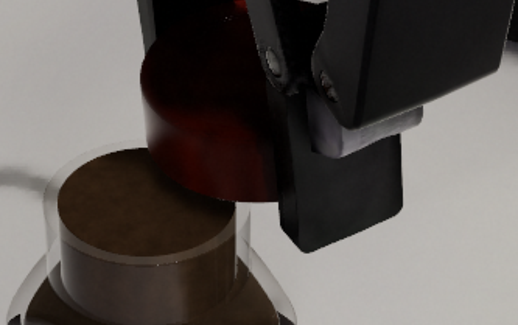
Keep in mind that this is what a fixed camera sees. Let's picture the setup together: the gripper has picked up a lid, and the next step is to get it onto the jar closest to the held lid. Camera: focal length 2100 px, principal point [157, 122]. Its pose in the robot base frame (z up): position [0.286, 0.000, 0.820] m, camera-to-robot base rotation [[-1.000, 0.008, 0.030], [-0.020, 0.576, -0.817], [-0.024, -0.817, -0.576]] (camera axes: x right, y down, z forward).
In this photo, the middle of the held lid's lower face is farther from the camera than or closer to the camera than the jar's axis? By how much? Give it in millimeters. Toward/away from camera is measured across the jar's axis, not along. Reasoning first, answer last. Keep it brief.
Lower end at [265, 128], jar at [146, 199]
Gap along the axis ≈ 7.6 mm
Pushed straight on, it lands at [265, 161]
Its miss has a component of 36.5 px farther from the camera
Scale that way ≈ 3.25 px/mm
Offset = 36.5 / 3.25 = 11.2 mm
Answer: 11.2 mm farther
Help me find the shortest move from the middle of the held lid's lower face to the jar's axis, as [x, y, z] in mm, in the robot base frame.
[21.8, 11.4, 0.0]
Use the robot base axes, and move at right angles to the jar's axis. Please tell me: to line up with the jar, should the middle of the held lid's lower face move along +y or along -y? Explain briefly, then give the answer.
Move right ≈ -21.9 mm, along [-1.00, -0.01, 0.00]
Move farther from the camera ≈ -11.2 mm, along [0.01, -1.00, 0.00]
y: -21.9 × -0.01 + -11.2 × -1.0 = 11.4 mm
Answer: +y
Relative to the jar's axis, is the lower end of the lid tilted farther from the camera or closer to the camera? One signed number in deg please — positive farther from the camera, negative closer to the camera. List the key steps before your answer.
Lower end at [265, 128]
10 mm back along its center line: [261, 84]
If it were straight, that would be at [265, 83]
The difference has a component of 1.0 px closer to the camera
At about 3.1 px/mm, that's 1.0 / 3.1 = 0.3 mm
Its back end leans asin(0.3 / 10) = 2° that way, so its lower end points farther from the camera
Answer: 2
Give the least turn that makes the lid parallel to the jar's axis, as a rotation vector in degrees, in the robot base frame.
[2, -4, 0]
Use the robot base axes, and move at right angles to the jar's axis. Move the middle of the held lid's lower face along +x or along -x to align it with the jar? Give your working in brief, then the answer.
Move right ≈ -21.9 mm, along [-1.00, -0.01, 0.00]
Move farther from the camera ≈ -11.2 mm, along [0.01, -1.00, 0.00]
x: -21.9 × -1.0 + -11.2 × 0.01 = 21.8 mm
Answer: +x
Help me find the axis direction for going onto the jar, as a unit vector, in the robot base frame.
[0.00, 0.00, -1.00]
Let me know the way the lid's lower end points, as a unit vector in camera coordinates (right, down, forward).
[0.10, 0.80, 0.60]
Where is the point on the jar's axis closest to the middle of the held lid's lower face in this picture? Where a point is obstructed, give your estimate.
[145, 165]
